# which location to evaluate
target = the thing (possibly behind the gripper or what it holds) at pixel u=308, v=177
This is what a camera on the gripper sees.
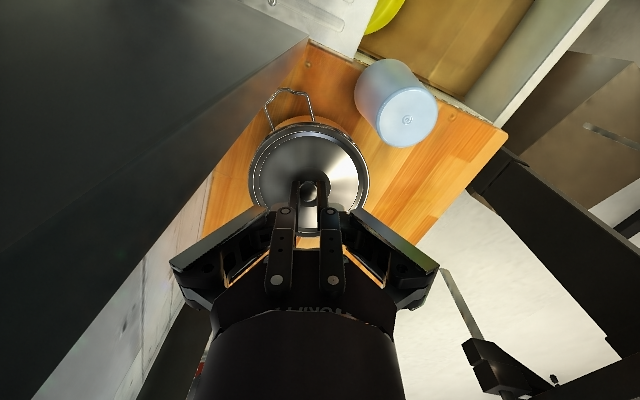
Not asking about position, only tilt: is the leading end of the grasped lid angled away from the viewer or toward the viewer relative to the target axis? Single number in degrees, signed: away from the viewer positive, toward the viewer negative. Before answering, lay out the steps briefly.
Leading end at (309, 185)
10 mm back along its center line: (308, 190)
If it were straight, that would be at (308, 192)
The difference has a component of 1.8 px toward the viewer
At about 1.05 px/mm, that's 1.8 / 1.05 = 1.7 mm
Its tail end leans asin(1.7 / 10) = 10° that way, so its leading end points away from the viewer
Answer: 10
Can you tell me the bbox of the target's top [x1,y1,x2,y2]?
[251, 122, 365, 221]
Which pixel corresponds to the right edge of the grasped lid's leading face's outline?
(368, 188)
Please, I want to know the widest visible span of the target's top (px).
115
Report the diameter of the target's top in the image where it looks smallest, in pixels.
98
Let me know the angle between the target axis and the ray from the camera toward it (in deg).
31
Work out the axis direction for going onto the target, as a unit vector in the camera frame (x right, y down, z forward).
[-0.02, -0.59, 0.81]
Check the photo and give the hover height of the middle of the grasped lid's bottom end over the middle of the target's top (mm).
12.0
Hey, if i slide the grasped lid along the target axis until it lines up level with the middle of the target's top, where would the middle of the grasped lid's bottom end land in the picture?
(309, 178)
